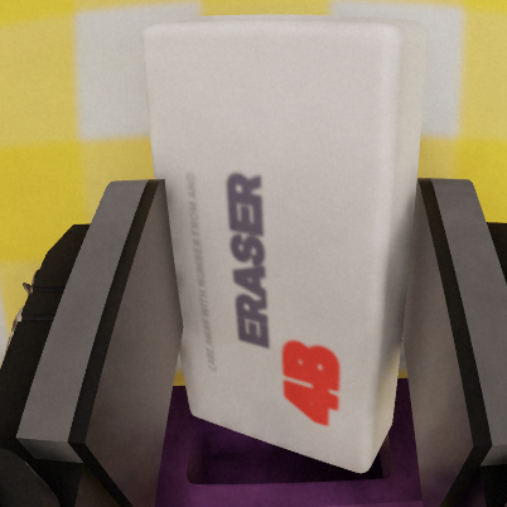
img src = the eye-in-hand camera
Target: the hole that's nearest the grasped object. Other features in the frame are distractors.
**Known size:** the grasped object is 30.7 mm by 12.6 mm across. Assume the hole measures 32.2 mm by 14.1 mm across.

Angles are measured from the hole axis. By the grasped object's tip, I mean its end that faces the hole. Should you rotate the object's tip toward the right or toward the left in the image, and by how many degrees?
Toward the right, 2°
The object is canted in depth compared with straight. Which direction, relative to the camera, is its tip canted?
Toward the camera
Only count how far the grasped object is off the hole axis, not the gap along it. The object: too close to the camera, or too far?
Too far
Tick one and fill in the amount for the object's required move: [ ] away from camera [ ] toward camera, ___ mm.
Toward camera, 2 mm
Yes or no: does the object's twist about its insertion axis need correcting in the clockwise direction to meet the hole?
No
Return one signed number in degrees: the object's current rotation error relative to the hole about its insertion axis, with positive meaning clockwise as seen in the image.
27
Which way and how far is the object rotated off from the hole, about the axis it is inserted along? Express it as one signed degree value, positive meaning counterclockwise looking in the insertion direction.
-27°
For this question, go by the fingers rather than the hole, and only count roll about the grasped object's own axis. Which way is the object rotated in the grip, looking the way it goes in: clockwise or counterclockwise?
clockwise
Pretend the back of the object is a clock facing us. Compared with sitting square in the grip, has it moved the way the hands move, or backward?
It has moved the way the hands move, 25°.
